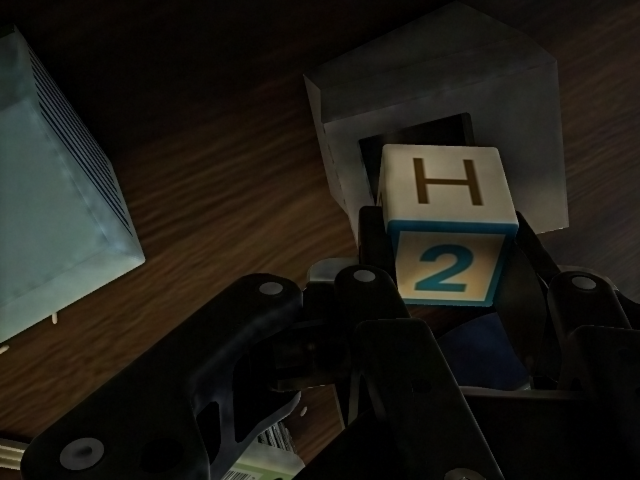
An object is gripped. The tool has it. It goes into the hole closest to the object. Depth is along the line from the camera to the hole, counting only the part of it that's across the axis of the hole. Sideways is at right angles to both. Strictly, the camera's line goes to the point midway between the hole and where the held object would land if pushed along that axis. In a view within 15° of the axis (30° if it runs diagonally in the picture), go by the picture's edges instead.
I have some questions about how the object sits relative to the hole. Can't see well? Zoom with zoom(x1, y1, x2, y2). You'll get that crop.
zoom(250, 30, 530, 310)
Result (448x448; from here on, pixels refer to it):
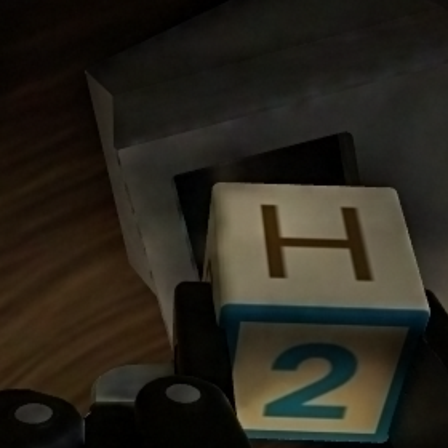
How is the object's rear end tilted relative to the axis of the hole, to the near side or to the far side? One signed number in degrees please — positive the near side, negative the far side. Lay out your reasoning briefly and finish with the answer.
If it were straight, the object would be seen about 29° from end-on
It's seen about 41° from end-on
Its rear end leans 41 - 29 = 12° to the far side, so its leading end points to the near side
So: -12
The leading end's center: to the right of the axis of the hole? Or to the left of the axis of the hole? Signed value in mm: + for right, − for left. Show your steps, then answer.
Leading end at [291, 252], hole at [276, 234]
Gap along the axis ≈ 8.1 mm
Pushed straight in, it lands at [284, 232]
Its miss has a component of 8.8 px right
Scale that way ≈ 5.57 px/mm
Offset = 8.8 / 5.57 = 1.6 mm
So: 1.6
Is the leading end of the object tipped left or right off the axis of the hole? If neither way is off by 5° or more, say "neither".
right
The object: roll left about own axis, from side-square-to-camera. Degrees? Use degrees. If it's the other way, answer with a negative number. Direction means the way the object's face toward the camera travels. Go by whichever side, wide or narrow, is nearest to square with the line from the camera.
-14
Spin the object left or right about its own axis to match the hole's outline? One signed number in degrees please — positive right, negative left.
-16
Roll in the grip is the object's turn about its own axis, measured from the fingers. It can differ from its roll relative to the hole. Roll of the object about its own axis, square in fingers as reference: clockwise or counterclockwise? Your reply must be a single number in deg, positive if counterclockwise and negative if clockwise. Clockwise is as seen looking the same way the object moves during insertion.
0
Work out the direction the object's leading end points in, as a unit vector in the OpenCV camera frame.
[0.03, -0.71, 0.70]
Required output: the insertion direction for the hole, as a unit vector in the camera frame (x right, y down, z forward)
[-0.01, -0.53, 0.85]
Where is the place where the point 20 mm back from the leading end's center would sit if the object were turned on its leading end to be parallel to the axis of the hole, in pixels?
[311, 309]
